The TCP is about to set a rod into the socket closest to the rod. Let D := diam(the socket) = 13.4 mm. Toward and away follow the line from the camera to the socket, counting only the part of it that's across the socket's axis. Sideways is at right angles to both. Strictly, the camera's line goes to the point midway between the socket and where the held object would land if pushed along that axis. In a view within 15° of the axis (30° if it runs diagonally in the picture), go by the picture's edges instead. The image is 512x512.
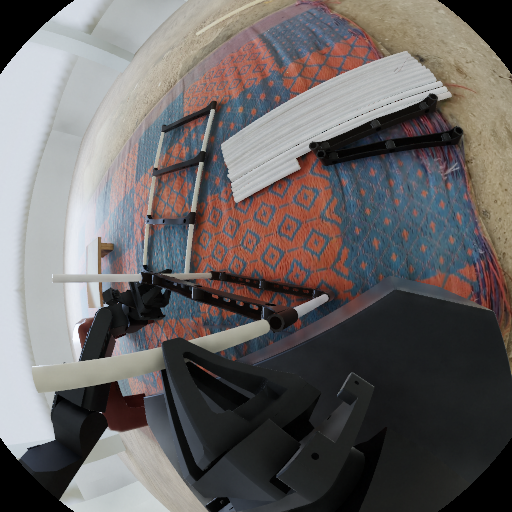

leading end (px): x=263, y=326
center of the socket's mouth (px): x=275, y=323
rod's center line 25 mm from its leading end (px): x=245, y=333
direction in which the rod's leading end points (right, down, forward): [0.63, 0.03, 0.78]
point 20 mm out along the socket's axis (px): x=264, y=327
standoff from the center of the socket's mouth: 22.0 mm
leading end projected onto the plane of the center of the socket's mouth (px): x=275, y=321

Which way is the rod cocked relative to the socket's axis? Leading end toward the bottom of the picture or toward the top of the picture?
down

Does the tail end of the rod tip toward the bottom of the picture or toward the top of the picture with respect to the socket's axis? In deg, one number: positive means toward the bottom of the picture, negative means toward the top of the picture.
-2

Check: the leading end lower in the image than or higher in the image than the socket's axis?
higher

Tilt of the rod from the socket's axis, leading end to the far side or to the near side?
near side

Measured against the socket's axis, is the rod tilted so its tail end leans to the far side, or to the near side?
far side
